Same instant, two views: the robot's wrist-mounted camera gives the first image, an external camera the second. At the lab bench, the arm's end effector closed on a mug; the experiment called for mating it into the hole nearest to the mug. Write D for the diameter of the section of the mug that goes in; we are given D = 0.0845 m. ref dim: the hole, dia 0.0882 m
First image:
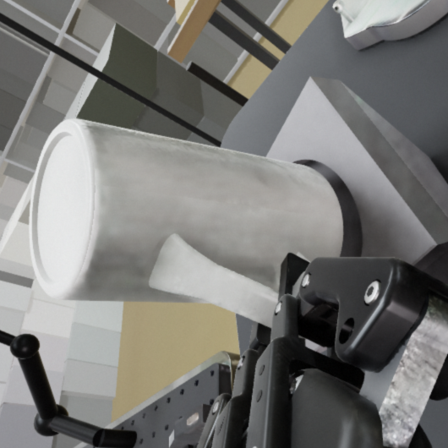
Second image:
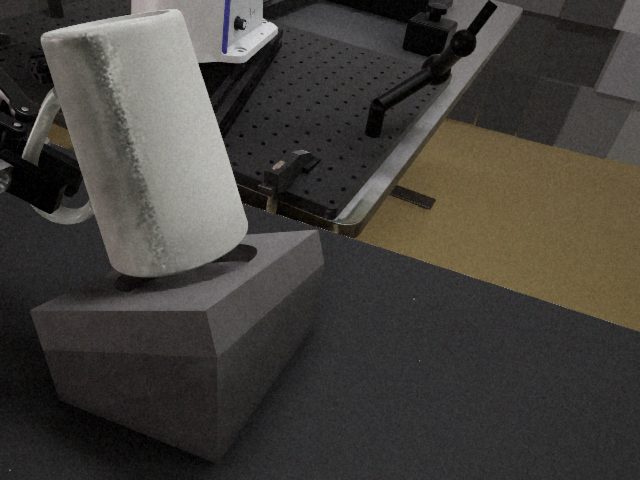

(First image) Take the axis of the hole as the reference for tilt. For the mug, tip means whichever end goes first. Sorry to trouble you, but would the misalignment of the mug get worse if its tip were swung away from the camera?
Yes

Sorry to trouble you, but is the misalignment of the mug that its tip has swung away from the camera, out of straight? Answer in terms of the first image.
Yes

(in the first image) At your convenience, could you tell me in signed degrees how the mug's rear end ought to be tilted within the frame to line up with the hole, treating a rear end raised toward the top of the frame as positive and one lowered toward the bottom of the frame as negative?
-12°
